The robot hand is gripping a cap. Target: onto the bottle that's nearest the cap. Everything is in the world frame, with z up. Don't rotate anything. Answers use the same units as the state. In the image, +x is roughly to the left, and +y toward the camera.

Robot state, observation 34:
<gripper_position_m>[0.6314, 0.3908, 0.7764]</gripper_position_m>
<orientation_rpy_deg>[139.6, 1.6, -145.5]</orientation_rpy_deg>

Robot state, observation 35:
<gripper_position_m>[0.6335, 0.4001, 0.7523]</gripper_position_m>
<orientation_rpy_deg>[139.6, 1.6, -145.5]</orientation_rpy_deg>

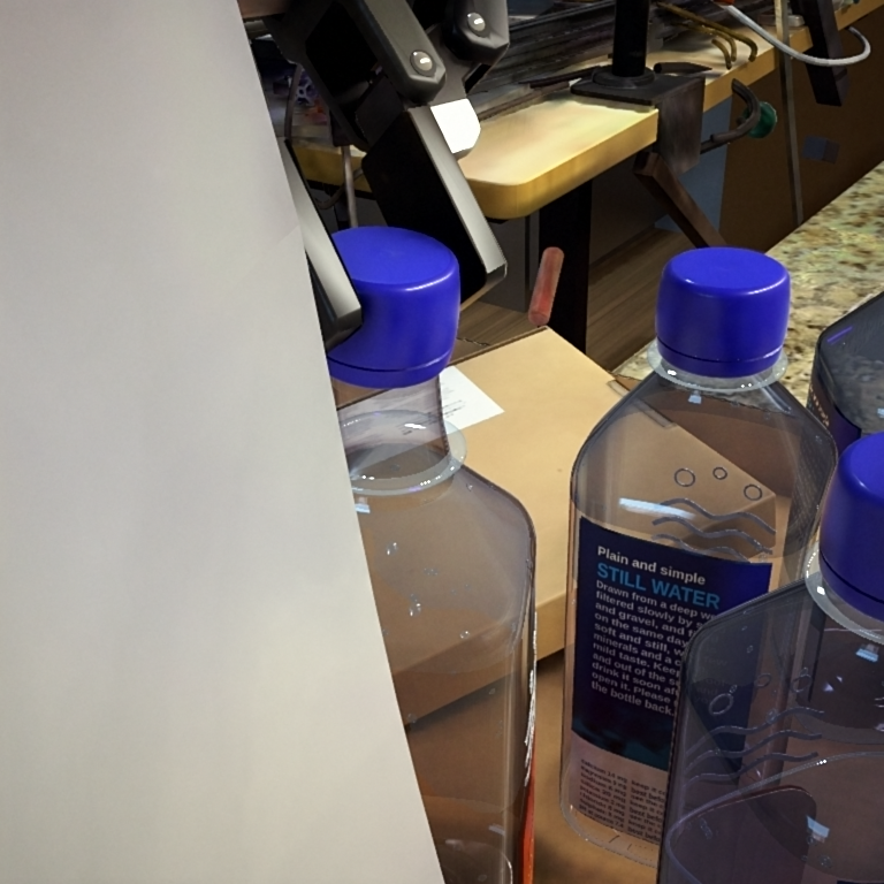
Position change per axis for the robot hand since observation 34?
[0.0021, 0.0093, -0.0241]
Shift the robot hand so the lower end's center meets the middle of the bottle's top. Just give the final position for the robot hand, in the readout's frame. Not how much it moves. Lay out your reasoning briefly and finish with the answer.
Now at [0.6335, 0.4001, 0.7523]
Move by [-0.0006, -0.0002, -0.0047]
x: 0.6335 - 0.0006 = 0.6329
y: 0.4001 - 0.0002 = 0.3999
z: 0.7523 - 0.0047 = 0.7476
Final answer: [0.6329, 0.3999, 0.7476]
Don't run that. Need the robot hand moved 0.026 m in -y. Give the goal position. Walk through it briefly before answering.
Now at [0.6335, 0.4001, 0.7523]
Move by [0.0000, -0.0260, 0.0000]
x: 0.6335 + 0.0000 = 0.6335
y: 0.4001 - 0.0260 = 0.3741
z: 0.7523 + 0.0000 = 0.7523
Final answer: [0.6335, 0.3741, 0.7523]
